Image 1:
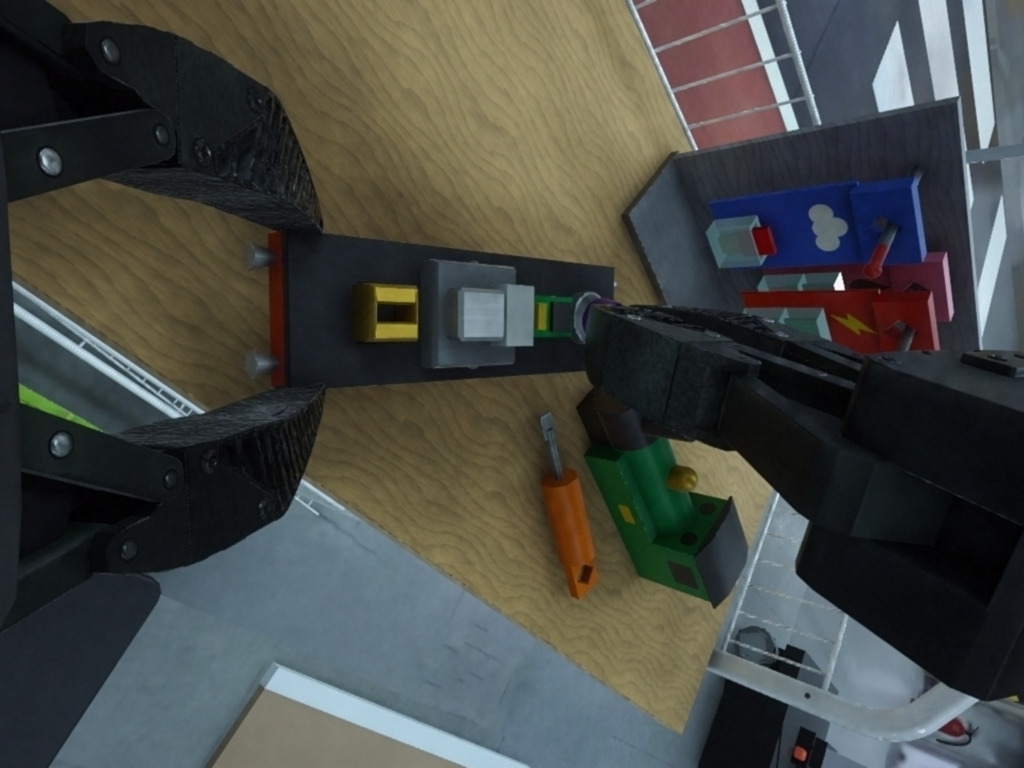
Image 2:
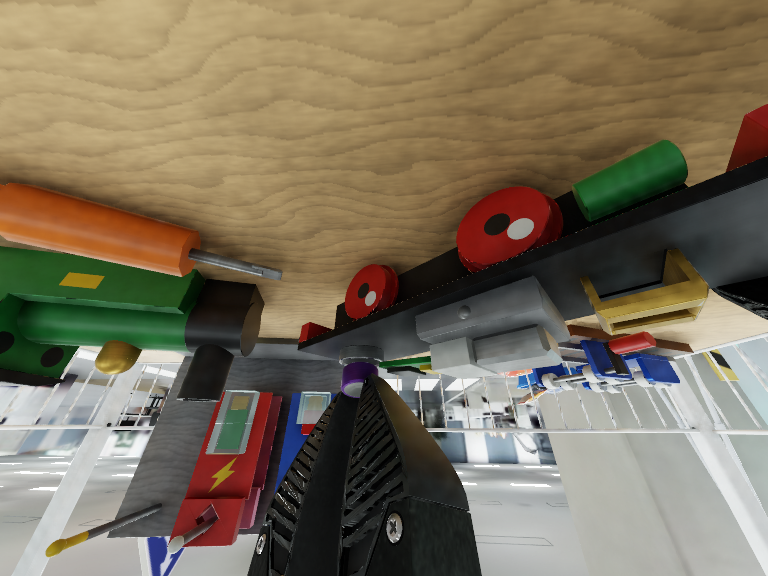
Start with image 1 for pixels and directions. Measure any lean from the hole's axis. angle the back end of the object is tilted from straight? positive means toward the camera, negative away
+15°

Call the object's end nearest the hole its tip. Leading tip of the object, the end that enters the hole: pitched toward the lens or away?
Away

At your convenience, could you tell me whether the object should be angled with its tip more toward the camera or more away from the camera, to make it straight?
Toward

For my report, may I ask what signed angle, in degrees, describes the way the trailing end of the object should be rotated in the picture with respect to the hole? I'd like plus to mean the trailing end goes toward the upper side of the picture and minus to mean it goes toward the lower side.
+12°
